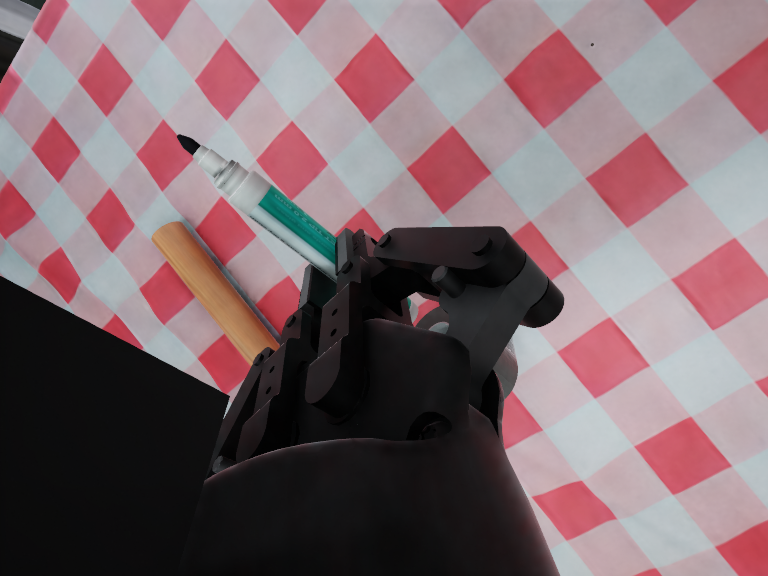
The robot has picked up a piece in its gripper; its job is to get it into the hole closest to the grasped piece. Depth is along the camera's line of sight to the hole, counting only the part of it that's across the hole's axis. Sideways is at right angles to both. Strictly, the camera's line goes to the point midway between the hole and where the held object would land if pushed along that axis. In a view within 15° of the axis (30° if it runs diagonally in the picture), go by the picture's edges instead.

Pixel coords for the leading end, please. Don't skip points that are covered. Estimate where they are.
(408, 317)
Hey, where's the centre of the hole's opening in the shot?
(437, 337)
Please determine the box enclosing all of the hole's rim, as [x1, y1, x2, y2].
[424, 323, 450, 351]
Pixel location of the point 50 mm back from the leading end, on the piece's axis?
(334, 259)
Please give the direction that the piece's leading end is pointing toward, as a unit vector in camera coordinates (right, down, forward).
[0.70, 0.56, 0.45]
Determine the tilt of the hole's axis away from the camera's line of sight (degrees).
49.5 degrees
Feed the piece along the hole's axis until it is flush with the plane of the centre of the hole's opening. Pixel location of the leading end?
(433, 338)
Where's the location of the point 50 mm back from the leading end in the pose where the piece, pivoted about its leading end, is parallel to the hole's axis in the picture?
(337, 259)
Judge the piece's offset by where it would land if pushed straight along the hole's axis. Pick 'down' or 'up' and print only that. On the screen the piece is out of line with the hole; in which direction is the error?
down
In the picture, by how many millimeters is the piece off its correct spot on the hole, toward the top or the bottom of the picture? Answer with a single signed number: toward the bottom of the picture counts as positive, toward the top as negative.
+2 mm
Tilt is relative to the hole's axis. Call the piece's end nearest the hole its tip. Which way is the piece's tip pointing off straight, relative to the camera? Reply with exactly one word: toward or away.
toward
